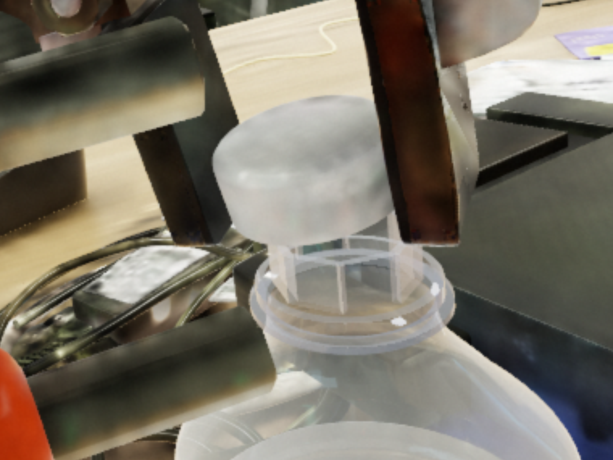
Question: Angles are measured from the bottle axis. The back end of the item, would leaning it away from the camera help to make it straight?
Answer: Yes

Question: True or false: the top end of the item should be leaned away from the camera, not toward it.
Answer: True

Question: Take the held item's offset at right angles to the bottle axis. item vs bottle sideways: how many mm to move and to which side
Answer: 3 mm, right

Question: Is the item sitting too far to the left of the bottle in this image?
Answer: Yes

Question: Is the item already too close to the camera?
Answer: No

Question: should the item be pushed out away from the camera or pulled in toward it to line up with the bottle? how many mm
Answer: pulled in toward the camera, 3 mm

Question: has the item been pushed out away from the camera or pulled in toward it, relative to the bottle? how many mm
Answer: pushed out away from the camera, 3 mm

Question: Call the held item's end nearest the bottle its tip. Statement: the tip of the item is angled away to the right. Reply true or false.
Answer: true

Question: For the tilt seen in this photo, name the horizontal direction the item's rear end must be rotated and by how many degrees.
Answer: Right, 9°
